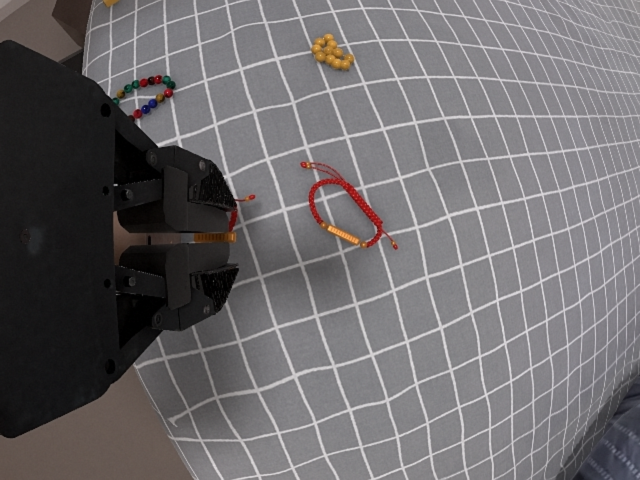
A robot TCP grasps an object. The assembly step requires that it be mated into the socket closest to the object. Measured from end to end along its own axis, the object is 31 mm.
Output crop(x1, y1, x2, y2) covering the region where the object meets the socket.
crop(110, 150, 250, 290)
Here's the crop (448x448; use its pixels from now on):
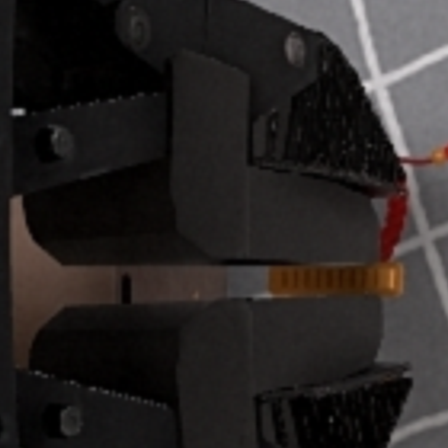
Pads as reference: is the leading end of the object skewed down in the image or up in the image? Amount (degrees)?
2° up
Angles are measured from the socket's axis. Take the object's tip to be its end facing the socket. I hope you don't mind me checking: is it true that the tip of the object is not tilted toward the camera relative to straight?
Yes
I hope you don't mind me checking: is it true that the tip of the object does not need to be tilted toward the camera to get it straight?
No
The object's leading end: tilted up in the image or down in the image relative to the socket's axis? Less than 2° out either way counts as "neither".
neither
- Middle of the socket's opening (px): (126, 292)
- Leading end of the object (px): (269, 279)
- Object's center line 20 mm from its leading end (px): (355, 279)
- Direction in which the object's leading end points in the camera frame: [-1.00, 0.00, 0.07]
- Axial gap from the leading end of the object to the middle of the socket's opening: 34.0 mm
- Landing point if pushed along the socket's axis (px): (126, 280)
